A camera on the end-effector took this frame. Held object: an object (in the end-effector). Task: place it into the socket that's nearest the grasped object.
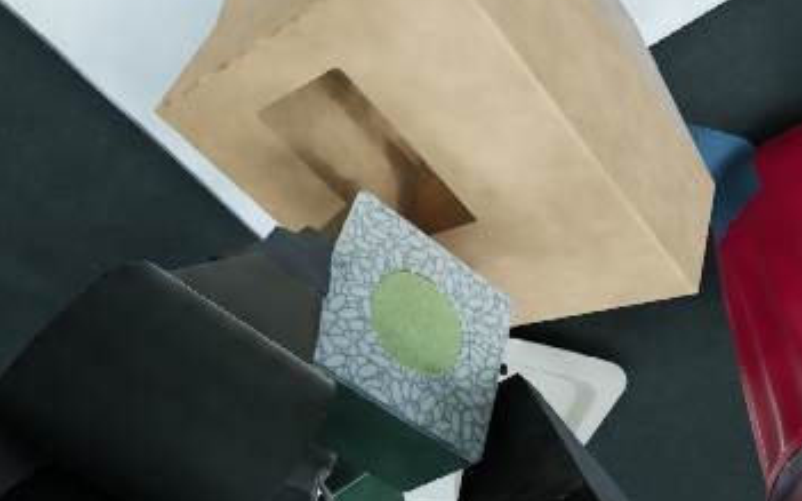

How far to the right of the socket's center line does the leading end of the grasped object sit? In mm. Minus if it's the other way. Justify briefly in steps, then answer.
Leading end at (410, 269), socket at (367, 167)
Gap along the axis ≈ 13.4 mm
Pushed straight in, it lands at (431, 217)
Its miss has a component of 78.6 px to the right
Scale that way ≈ 5.14 px/mm
Offset = 78.6 / 5.14 = 15.3 mm
Final answer: 15.3
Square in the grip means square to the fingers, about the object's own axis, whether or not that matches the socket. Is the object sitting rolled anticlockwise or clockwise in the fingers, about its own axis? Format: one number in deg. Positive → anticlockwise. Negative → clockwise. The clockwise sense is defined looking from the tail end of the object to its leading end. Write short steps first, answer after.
Across its leading end, its midline runs from (332, 214) to (482, 321)
Square in the fingers, that would run from (334, 212) to (480, 322)
So it's rolled about 2° anticlockwise
Final answer: 2
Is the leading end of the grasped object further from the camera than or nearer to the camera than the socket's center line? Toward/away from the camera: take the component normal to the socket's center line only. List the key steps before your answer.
Leading end at (410, 269), socket at (367, 167)
Gap along the axis ≈ 13.4 mm
Pushed straight in, it lands at (431, 217)
Its miss has a component of 19.1 px further from the camera
Scale that way ≈ 3.2 px/mm
Offset = 19.1 / 3.2 = 6.0 mm
Final answer: further
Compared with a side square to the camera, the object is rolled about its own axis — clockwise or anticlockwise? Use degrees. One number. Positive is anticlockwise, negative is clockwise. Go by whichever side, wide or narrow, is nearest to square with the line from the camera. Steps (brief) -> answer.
Across its leading end, its midline runs from (332, 214) to (482, 321)
Square to the camera, that would run from (319, 236) to (500, 302)
So it's rolled about 23° clockwise
Final answer: -23
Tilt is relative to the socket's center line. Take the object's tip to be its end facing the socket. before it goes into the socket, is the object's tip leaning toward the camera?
no
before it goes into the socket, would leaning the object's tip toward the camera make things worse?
no
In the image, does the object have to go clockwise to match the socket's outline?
Yes.
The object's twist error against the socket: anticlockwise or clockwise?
The twist error is anticlockwise.
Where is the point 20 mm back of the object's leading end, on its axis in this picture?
(380, 350)
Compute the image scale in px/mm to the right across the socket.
5.2
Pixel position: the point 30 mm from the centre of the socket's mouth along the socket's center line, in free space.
(307, 290)
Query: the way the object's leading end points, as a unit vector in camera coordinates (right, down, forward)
[0.27, -0.72, 0.64]
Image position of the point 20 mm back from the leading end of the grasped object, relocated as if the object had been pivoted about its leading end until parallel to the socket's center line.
(374, 357)
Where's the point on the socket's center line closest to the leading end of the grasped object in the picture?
(342, 219)
